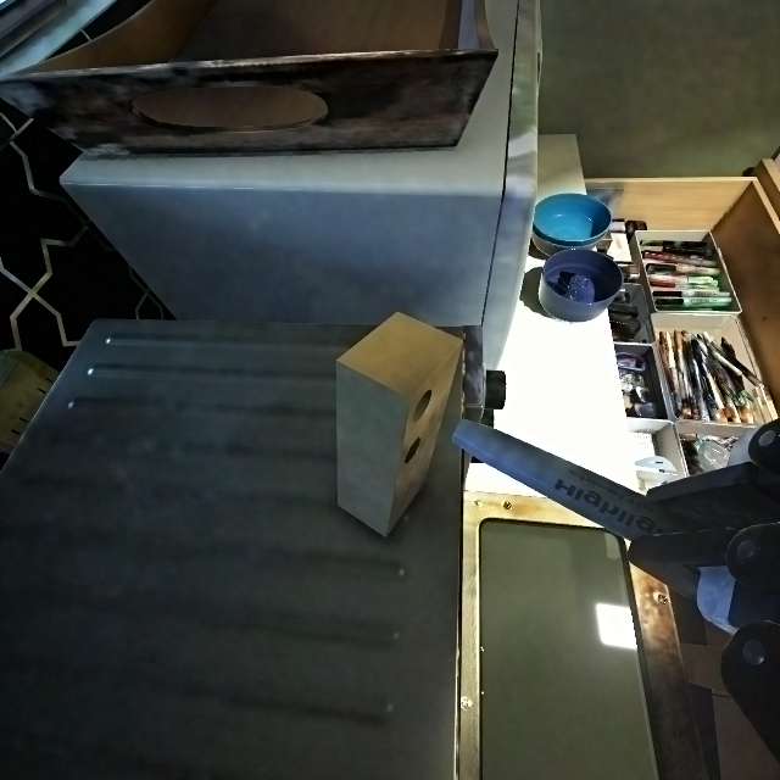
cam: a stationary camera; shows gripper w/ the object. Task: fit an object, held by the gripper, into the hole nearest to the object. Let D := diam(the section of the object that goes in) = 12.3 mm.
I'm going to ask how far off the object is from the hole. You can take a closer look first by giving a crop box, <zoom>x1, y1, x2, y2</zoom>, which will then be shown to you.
<zoom>350, 330, 570, 550</zoom>
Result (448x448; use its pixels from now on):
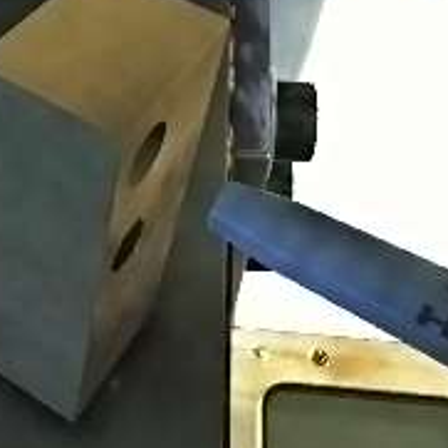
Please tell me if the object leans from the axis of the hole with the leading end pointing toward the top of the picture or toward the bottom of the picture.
down
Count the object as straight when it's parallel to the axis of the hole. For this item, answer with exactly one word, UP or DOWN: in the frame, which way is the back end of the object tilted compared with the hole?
UP
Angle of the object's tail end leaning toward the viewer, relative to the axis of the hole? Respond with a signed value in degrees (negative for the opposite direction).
2.0
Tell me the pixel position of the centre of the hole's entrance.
x=147, y=155
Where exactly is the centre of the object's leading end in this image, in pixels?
x=219, y=203
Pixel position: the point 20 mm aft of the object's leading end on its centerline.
x=327, y=256
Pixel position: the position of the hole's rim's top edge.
x=164, y=121
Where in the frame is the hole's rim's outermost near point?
x=138, y=150
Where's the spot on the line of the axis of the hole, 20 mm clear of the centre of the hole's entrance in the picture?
x=246, y=207
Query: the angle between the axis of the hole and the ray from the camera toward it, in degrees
75.4
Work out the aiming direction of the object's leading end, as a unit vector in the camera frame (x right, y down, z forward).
[-0.83, -0.41, 0.37]
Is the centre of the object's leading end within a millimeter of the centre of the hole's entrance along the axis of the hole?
no
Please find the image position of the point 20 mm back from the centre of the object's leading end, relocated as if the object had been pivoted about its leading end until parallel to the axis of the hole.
x=325, y=259
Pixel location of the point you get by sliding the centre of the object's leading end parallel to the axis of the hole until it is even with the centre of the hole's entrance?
x=143, y=163
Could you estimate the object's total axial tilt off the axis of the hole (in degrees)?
2.5
